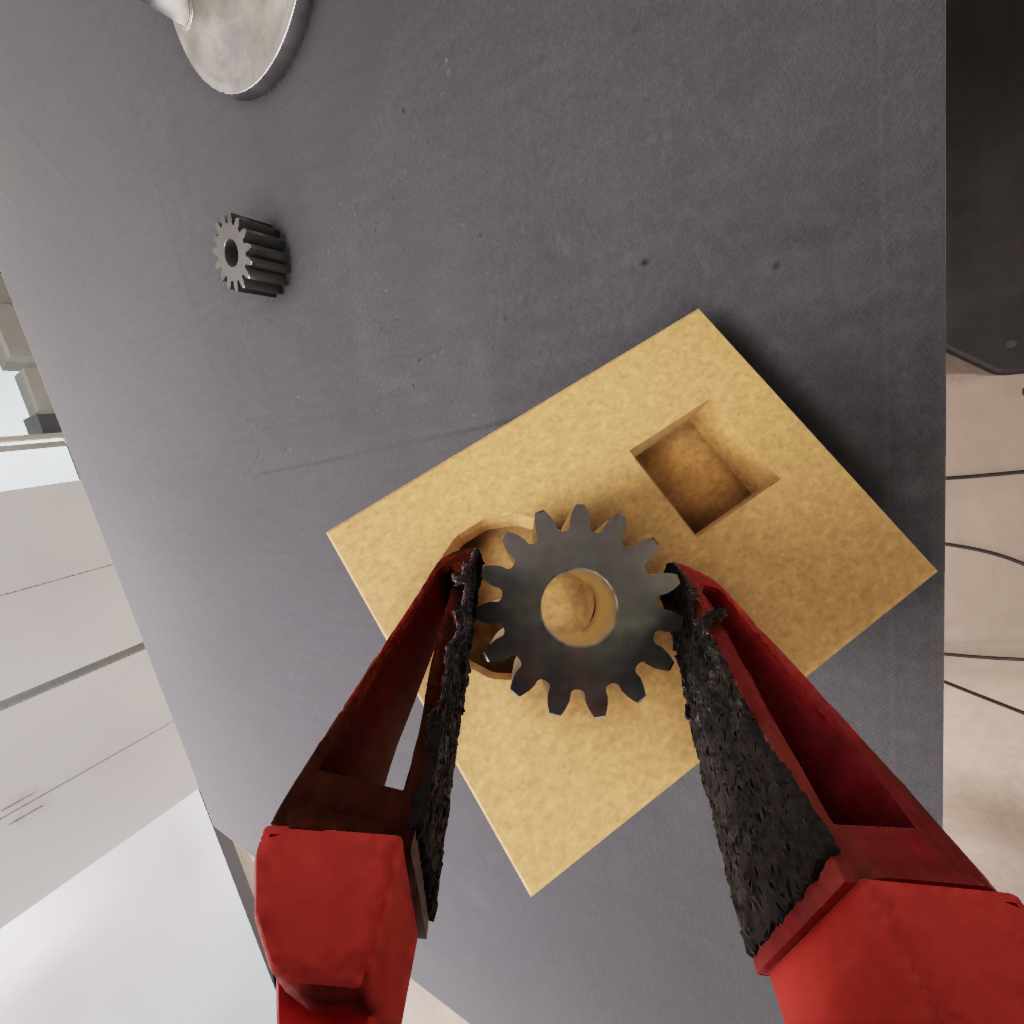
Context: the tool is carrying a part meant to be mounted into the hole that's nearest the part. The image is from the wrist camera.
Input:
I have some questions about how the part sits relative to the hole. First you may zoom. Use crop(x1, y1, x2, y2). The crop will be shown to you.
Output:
crop(310, 420, 820, 930)
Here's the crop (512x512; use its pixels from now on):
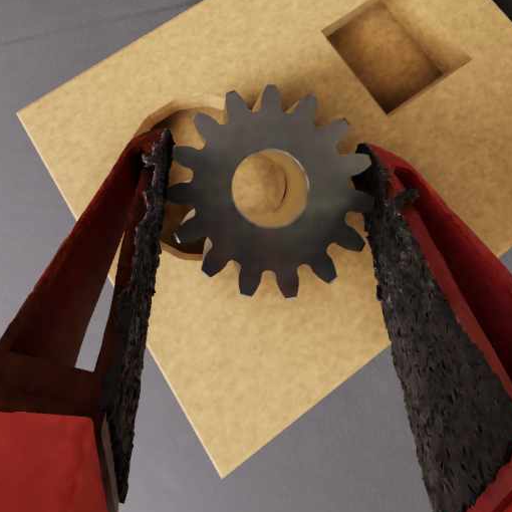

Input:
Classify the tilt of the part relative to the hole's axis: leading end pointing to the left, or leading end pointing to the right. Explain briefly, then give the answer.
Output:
Leading end at (257, 184)
20 mm back along its center line: (266, 187)
If it were straight, that would be at (269, 180)
The difference has a component of 2.6 px to the left
At about 4.69 px/mm, that's 2.6 / 4.69 = 0.6 mm
Its tail end leans asin(0.6 / 20) = 2° that way, so its leading end points to the right
Answer: right

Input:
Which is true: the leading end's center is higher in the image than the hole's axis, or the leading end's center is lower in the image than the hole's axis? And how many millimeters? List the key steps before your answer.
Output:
Leading end at (257, 184), hole at (203, 174)
Gap along the axis ≈ 5.6 mm
Pushed straight in, it lands at (254, 185)
Its miss has a component of 11.2 px toward the bottom of the picture
Scale that way ≈ 3.74 px/mm
Offset = 11.2 / 3.74 = 3.0 mm
Answer: lower, 3.0 mm

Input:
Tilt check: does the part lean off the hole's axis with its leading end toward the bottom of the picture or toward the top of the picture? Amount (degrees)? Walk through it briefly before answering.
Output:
Leading end at (257, 184)
20 mm back along its center line: (266, 187)
If it were straight, that would be at (269, 180)
The difference has a component of 6.7 px toward the bottom of the picture
At about 4.8 px/mm, that's 6.7 / 4.8 = 1.4 mm
Its tail end leans asin(1.4 / 20) = 4° that way, so its leading end points toward the top of the picture
Answer: up, 4°

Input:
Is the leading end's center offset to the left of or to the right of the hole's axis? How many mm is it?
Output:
right, 13.9 mm

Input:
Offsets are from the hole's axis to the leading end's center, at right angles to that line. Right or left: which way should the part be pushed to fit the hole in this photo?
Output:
It should be pushed to the left.

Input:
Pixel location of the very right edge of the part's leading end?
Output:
(339, 184)

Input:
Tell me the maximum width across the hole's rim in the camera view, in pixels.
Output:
167 px

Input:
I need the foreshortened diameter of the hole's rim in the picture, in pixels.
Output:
162 px

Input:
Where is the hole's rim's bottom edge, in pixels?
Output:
(203, 262)

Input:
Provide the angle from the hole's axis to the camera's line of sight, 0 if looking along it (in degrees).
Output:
4°

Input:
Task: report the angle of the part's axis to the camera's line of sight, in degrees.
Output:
6°

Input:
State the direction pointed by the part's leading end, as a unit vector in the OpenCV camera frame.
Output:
[0.02, 0.19, 0.98]
